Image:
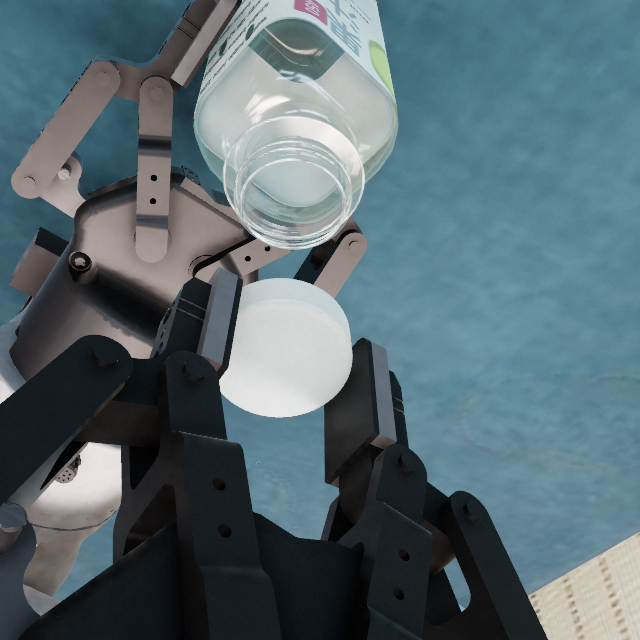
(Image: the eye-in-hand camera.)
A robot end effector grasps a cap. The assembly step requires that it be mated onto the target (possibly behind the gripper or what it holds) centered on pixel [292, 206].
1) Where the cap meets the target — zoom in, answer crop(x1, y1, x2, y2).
crop(60, 50, 410, 400)
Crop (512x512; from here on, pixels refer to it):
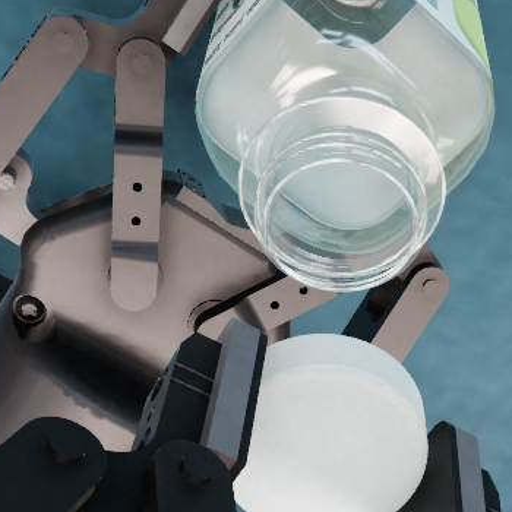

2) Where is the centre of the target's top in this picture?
(340, 229)

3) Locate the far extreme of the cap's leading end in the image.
(319, 502)

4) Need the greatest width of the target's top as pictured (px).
159 px

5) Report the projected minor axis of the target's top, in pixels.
133 px

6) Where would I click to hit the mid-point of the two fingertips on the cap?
(330, 429)

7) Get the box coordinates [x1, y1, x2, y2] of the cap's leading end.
[218, 333, 423, 502]

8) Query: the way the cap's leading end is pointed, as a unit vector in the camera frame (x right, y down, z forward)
[-0.06, -0.54, 0.84]

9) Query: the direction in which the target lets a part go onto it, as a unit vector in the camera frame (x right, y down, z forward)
[-0.01, -0.67, 0.74]

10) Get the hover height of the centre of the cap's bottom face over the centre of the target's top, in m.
0.0359 m

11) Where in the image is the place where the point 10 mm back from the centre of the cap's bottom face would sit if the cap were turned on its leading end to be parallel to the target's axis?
(320, 460)

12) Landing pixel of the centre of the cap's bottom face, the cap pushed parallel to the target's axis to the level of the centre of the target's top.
(328, 307)

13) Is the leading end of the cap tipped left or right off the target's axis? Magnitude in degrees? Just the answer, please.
Left, 2°

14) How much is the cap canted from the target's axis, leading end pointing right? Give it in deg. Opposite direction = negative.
-2

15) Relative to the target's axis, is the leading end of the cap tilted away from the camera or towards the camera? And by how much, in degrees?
Away, 10°

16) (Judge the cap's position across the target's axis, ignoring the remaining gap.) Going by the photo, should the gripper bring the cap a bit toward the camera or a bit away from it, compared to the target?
A bit toward the camera, 20.0 mm.

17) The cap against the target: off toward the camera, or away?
away
